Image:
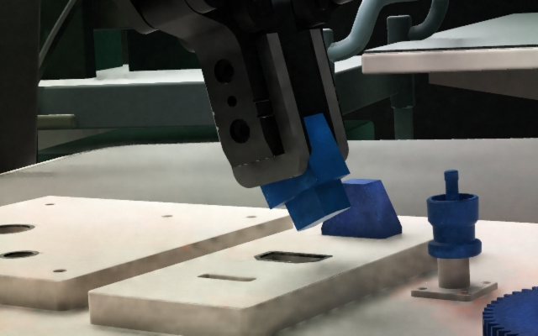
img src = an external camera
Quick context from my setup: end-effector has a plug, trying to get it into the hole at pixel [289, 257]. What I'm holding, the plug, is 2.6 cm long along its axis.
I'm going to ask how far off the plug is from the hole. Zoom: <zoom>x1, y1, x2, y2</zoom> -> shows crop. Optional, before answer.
<zoom>210, 96, 450, 336</zoom>
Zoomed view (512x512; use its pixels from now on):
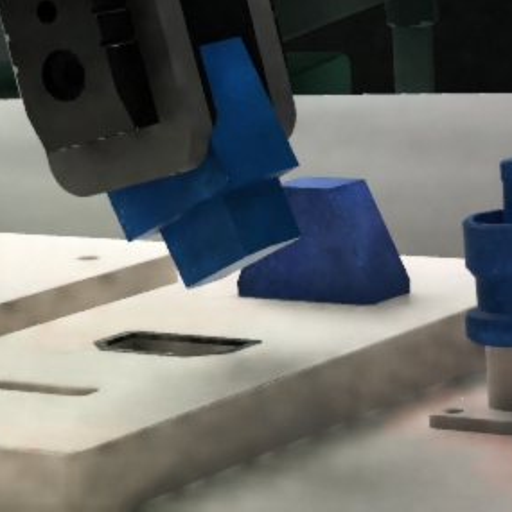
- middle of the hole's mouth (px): (169, 344)
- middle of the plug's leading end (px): (238, 266)
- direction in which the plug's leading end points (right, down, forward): [0.39, 0.91, -0.13]
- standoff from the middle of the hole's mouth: 11.4 mm
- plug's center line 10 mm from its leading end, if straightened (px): (235, 187)
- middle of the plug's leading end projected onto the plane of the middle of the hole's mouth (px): (243, 355)

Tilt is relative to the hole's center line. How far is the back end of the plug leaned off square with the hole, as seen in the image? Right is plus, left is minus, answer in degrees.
-20°

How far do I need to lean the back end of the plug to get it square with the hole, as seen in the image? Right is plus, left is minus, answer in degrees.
20°

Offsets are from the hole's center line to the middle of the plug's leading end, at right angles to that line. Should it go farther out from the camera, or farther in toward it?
Farther out from the camera, 9.4 mm.

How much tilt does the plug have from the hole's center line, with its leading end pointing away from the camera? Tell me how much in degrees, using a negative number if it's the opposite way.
-15

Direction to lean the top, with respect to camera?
Toward the camera.
